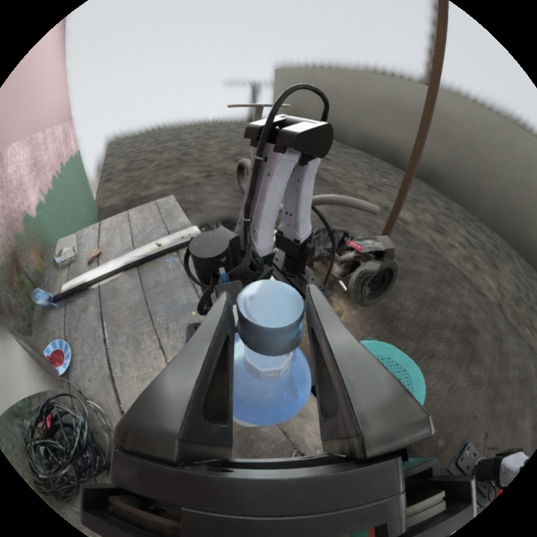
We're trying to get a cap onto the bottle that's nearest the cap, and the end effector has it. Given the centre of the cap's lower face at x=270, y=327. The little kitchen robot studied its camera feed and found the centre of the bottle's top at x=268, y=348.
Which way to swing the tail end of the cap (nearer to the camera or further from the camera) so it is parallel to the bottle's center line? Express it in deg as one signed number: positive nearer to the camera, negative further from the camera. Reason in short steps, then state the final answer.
If it were straight, the cap would be seen about 30° from end-on
It's seen about 35° from end-on
Its tail end leans 35 - 30 = 5° further from the camera, so its leading end points nearer to the camera
=> 5
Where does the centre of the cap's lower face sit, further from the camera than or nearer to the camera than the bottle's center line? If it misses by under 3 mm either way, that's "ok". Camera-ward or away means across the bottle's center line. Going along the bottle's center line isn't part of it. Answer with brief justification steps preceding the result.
Leading end at x=270, y=327, bottle at x=268, y=348
Gap along the axis ≈ 15.9 mm
Pushed straight on, it lands at x=269, y=341
Its miss has a component of 7.0 px further from the camera
Scale that way ≈ 1.58 px/mm
Offset = 7.0 / 1.58 = 4.4 mm
=> further
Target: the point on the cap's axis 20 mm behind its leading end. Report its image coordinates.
x=273, y=301
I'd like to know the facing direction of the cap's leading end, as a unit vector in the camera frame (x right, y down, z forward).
[-0.05, 0.77, 0.64]
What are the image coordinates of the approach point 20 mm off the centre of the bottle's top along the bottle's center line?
x=270, y=331
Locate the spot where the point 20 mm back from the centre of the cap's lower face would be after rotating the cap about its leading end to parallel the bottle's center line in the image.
x=273, y=305
